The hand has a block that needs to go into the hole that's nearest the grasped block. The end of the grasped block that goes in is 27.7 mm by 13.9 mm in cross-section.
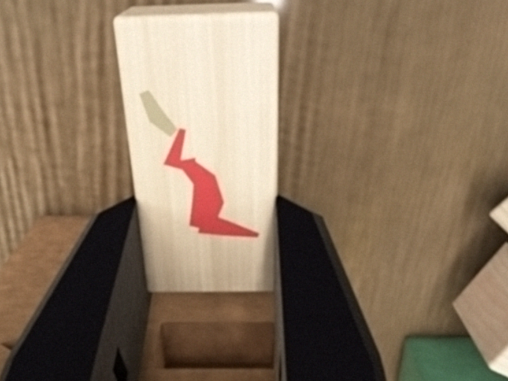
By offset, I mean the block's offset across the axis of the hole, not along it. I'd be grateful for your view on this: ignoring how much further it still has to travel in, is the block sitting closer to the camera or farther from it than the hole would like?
farther
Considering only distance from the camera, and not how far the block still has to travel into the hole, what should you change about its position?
Move it closer to the camera
